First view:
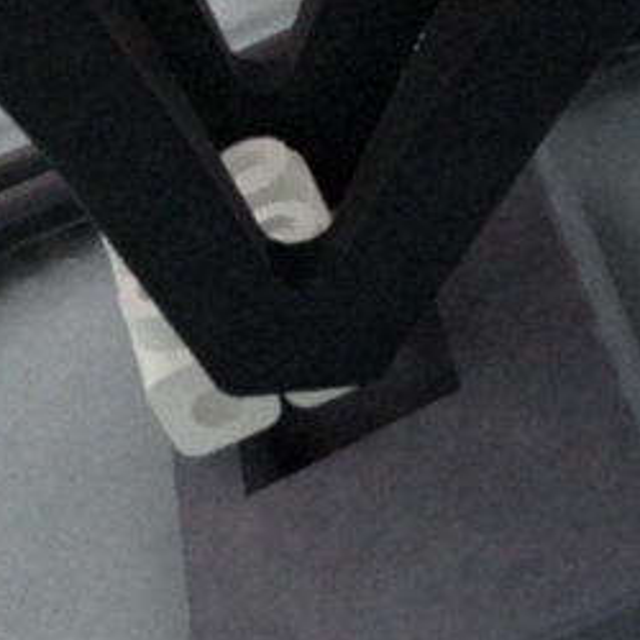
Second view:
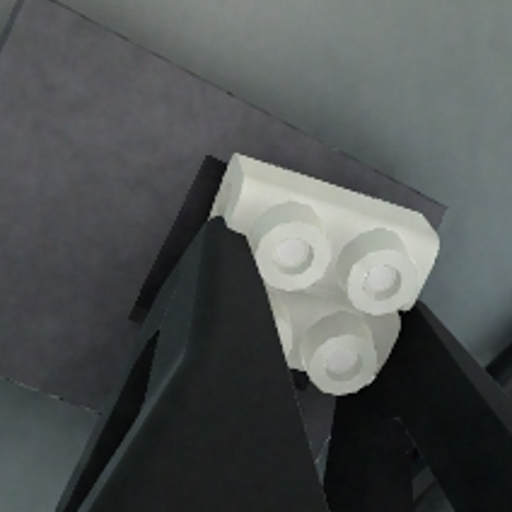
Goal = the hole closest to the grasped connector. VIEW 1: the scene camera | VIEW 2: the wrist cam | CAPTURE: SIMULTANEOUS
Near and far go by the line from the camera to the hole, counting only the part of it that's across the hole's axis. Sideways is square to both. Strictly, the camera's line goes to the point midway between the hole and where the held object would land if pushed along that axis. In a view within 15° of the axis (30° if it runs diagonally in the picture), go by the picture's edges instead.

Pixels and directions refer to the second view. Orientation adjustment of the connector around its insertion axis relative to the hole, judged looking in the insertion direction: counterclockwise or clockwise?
clockwise
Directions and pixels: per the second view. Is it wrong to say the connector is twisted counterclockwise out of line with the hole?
No
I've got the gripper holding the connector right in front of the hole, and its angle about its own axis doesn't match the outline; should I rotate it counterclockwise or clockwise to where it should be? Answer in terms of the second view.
Rotate it 8° clockwise.
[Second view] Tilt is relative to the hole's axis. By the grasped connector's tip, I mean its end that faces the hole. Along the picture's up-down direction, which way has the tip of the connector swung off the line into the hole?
Upward
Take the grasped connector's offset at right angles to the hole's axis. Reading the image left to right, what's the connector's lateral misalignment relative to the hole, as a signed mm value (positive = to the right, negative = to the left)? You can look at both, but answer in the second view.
+4.2 mm
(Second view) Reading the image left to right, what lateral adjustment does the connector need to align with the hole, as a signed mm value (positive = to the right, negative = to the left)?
-4.2 mm
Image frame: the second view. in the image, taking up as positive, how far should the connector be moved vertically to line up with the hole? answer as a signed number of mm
-3.5 mm
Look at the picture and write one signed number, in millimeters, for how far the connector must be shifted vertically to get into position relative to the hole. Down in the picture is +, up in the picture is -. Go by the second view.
+3.5 mm
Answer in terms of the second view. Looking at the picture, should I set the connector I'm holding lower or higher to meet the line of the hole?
lower
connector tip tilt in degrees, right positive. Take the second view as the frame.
3
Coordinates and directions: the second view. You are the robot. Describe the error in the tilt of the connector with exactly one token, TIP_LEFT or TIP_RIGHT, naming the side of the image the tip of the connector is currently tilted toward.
TIP_RIGHT
